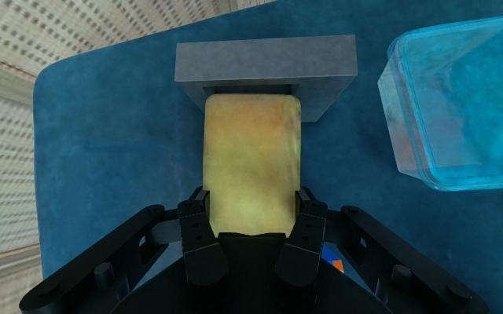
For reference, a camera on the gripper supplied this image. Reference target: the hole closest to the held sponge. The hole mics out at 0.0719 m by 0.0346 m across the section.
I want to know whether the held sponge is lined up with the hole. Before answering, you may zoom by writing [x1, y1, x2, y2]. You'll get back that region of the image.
[140, 40, 390, 290]
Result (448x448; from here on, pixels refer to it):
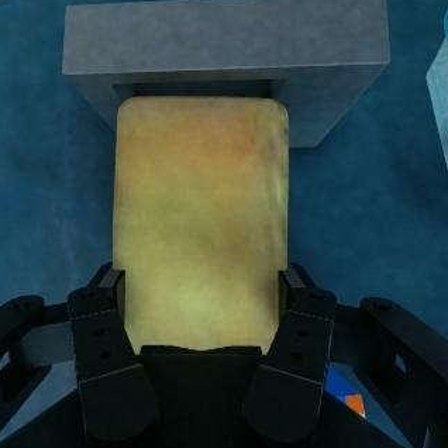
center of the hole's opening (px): [199, 100]
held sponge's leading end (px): [201, 109]
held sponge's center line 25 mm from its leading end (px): [201, 164]
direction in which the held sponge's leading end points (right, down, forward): [0.01, -1.00, 0.07]
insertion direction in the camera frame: [0.00, -0.99, 0.13]
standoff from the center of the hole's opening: 4 mm
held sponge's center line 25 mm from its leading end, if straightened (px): [201, 163]
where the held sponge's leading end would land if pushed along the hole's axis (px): [201, 100]

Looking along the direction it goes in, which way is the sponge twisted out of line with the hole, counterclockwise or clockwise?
It's twisted 3.7° clockwise out of line.

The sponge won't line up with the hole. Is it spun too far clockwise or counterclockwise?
It's spun 3.7° too far clockwise.

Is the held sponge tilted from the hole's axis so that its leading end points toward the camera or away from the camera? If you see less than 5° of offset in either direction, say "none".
none

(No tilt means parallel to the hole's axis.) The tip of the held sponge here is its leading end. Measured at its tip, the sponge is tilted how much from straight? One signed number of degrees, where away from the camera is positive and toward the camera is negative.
-3.5°
